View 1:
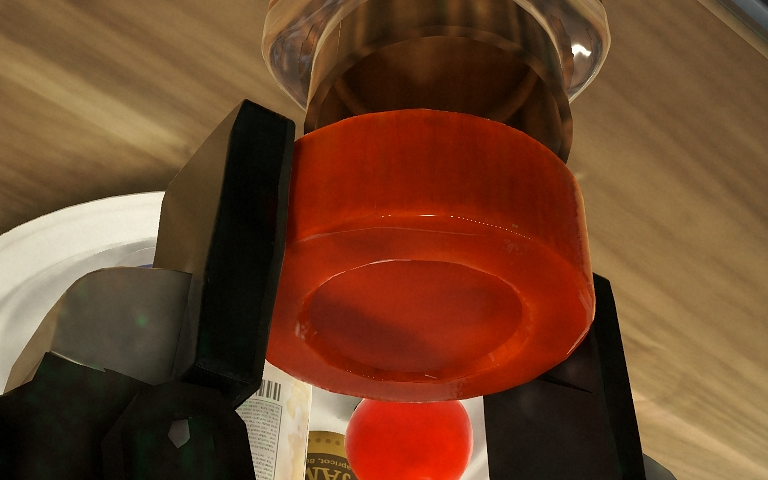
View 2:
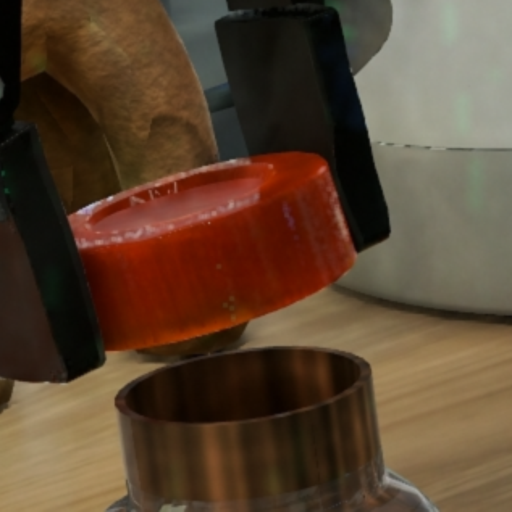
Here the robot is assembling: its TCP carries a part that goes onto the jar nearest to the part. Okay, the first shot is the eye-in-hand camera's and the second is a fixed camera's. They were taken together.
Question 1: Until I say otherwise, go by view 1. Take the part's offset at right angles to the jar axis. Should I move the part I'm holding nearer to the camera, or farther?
I should move it nearer.

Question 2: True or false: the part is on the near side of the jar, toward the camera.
False

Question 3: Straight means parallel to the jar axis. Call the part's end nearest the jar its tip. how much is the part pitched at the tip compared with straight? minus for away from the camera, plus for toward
+9°

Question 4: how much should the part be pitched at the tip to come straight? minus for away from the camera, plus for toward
-9°

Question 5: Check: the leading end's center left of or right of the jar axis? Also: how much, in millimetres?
3 mm left

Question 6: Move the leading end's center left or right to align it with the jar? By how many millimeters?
3 mm right
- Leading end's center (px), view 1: x=414, y=226
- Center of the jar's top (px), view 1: x=437, y=143
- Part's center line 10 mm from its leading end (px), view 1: x=414, y=290
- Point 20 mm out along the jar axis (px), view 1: x=440, y=246
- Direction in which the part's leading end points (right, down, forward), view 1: [0.02, -0.80, 0.59]
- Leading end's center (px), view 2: x=209, y=298
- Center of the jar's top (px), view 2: x=242, y=384
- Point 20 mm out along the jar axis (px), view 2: x=223, y=250
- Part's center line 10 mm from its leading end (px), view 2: x=189, y=233
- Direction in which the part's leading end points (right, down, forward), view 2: [0.29, 0.94, 0.15]
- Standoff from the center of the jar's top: 12 mm
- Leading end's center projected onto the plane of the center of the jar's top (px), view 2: x=220, y=379
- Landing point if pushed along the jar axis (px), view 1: x=414, y=167

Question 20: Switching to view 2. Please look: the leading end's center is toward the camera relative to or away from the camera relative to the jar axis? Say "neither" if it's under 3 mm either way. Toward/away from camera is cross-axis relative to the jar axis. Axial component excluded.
Away

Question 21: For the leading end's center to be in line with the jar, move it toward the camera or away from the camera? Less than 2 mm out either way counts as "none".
Toward
